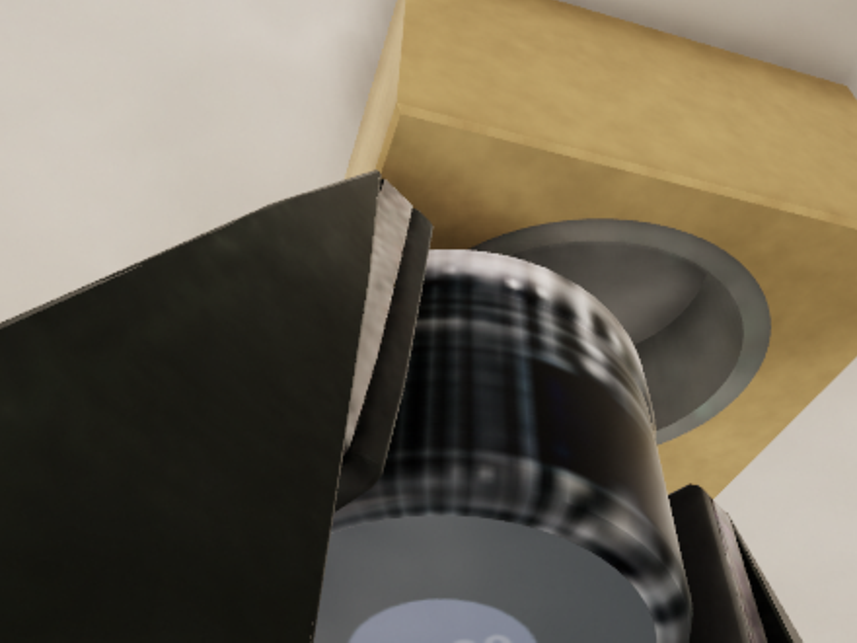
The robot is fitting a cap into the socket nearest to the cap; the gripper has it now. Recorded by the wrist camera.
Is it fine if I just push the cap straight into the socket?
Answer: Not yet. Tilt the cap's tail end 11 degrees farther from the camera, pivoting on its leading end. Shift the cap 11.8 mm right and 10.1 mm farther from the camera. Then push it straight in.
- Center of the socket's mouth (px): (576, 358)
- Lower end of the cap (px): (448, 407)
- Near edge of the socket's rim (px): (574, 240)
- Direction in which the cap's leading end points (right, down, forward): [0.00, -0.47, 0.88]
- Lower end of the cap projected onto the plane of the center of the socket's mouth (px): (448, 300)
